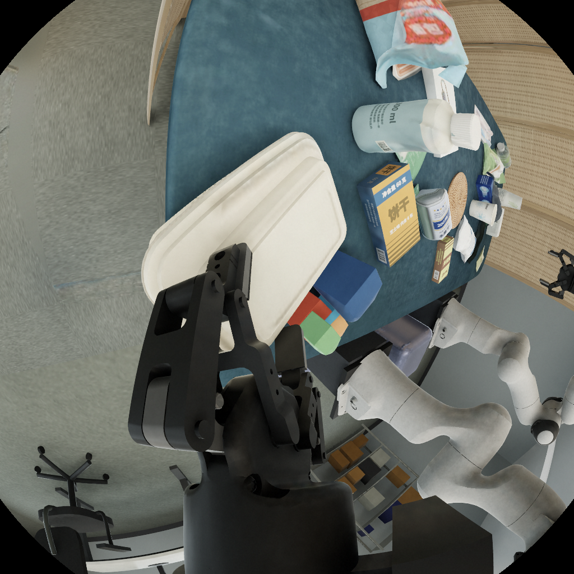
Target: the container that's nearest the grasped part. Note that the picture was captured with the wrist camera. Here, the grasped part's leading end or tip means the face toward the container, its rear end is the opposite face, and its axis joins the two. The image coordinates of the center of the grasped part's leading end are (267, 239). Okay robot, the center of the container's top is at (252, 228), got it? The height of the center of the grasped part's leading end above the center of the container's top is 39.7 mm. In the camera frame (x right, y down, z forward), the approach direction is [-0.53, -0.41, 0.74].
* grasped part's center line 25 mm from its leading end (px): (291, 242)
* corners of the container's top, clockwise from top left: (136, 248), (299, 130), (336, 219), (213, 325)
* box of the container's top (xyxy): [136, 130, 336, 325]
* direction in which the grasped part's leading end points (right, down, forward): [-0.75, -0.22, 0.62]
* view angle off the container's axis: 28.1 degrees
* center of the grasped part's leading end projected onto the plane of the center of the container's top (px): (247, 228)
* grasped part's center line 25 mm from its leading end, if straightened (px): (283, 248)
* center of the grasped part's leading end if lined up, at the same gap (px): (273, 238)
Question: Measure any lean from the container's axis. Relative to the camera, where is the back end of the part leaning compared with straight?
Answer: Away from the camera
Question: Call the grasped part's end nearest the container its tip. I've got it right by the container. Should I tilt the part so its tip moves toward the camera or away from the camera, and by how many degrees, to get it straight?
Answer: Tip away from the camera, 10.8°
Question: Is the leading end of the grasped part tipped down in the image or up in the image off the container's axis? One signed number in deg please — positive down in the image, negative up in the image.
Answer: 14.6
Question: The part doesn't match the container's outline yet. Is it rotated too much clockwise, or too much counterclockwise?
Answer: It's rotated too much clockwise.
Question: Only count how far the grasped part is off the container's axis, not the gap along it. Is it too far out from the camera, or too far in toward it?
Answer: Too far in toward the camera, 4.7 mm.
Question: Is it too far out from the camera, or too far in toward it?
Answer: Too far in toward the camera, 4.7 mm.
